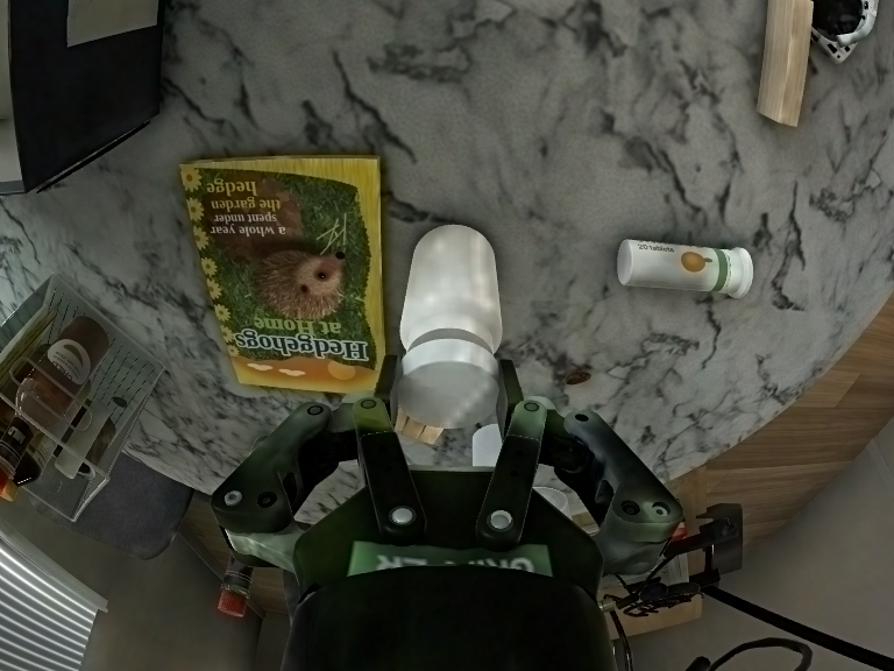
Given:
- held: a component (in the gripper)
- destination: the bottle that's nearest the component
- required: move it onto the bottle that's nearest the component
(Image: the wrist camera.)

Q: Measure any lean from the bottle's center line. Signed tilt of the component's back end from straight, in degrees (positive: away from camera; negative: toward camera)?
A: +2°

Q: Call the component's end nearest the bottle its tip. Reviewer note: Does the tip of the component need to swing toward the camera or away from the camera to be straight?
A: The tip needs to swing 2° away from the camera.

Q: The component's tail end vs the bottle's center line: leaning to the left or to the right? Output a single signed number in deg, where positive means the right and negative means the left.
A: 1

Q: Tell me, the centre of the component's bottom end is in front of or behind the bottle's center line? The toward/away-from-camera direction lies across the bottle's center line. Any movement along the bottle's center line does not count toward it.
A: Behind

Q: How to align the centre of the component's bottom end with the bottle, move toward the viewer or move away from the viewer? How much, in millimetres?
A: Toward, 2.4 mm

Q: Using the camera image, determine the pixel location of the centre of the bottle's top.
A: (449, 362)

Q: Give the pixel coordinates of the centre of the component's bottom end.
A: (448, 376)

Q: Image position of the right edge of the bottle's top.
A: (494, 363)

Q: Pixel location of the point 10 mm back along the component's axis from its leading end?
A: (448, 392)

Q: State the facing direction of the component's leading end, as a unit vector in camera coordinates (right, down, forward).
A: [0.01, -0.67, 0.74]

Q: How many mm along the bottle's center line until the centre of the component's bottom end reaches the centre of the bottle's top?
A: 7.0 mm

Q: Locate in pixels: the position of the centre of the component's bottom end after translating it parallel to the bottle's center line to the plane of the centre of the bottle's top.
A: (449, 365)

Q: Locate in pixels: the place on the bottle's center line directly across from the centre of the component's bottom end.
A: (449, 372)

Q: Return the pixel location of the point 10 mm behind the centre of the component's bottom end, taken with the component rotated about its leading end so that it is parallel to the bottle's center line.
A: (448, 392)

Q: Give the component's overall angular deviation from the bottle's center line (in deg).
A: 2 degrees
